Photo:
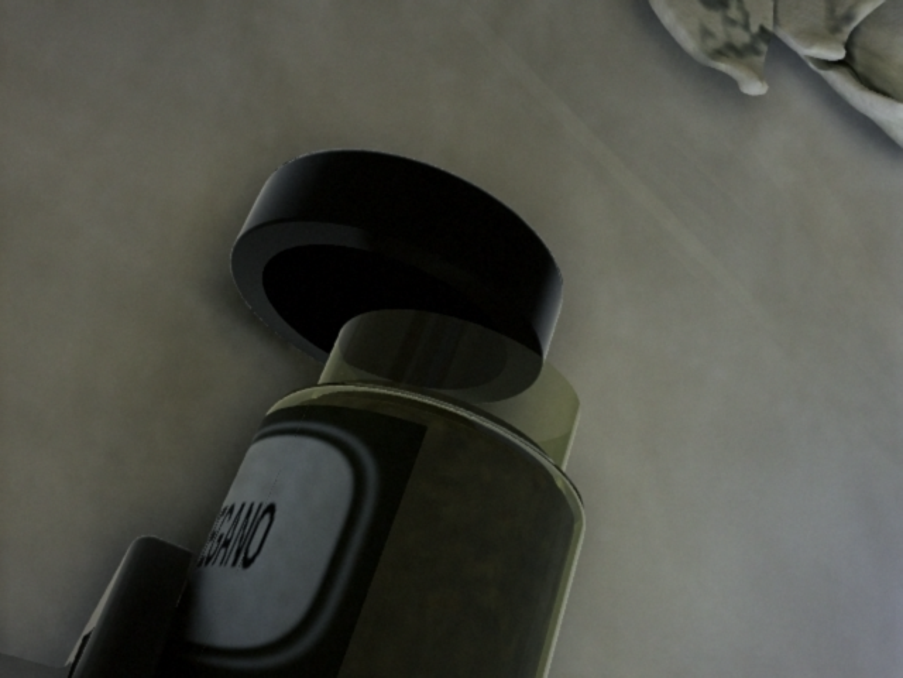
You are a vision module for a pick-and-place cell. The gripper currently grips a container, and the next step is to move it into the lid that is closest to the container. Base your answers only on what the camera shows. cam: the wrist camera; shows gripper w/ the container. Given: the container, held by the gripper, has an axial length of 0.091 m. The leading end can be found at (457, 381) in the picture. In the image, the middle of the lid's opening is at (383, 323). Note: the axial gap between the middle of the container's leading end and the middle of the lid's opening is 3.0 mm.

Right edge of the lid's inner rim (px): (504, 369)
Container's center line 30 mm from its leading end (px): (382, 591)
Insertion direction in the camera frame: [0.30, -0.84, 0.45]
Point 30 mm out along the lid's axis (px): (300, 529)
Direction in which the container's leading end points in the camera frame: [0.31, -0.83, 0.46]
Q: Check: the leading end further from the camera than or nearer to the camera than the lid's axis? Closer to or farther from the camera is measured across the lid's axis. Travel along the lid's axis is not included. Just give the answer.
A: Further
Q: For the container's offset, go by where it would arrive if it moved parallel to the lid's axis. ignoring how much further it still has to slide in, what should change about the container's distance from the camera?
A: make it closer
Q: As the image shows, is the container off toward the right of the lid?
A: Yes
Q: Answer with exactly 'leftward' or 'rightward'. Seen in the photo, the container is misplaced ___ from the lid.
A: rightward
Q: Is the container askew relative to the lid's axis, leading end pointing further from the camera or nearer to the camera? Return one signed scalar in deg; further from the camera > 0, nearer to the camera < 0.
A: 1
